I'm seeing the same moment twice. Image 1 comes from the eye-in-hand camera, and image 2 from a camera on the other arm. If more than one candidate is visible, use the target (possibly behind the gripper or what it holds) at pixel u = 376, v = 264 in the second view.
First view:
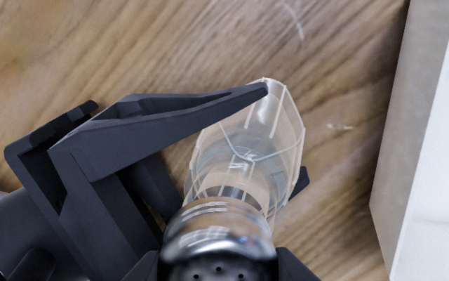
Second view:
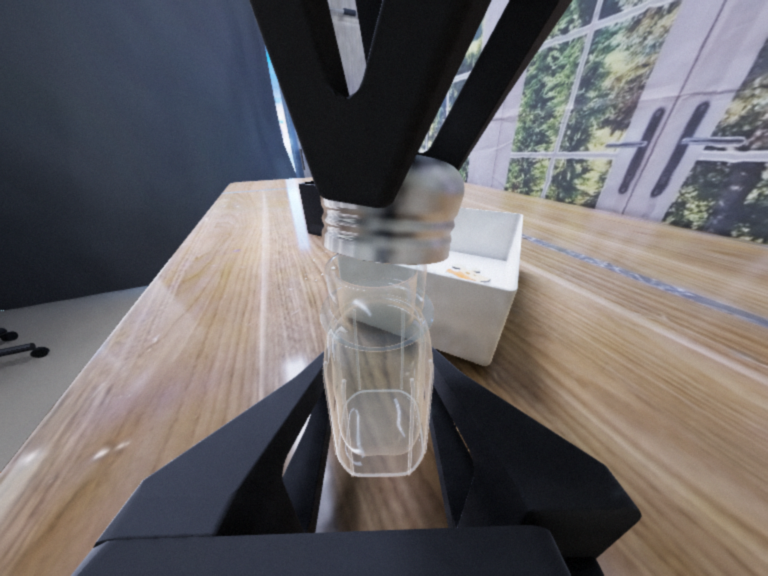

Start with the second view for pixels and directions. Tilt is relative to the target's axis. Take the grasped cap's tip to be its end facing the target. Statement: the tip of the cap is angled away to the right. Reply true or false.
false
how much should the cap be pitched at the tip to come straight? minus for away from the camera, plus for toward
-10.8°
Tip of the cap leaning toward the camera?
Yes
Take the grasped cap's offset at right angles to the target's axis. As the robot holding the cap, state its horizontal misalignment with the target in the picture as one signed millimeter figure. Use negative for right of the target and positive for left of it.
-2.8 mm
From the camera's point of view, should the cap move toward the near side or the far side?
Toward the far side.
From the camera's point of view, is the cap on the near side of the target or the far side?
The near side.
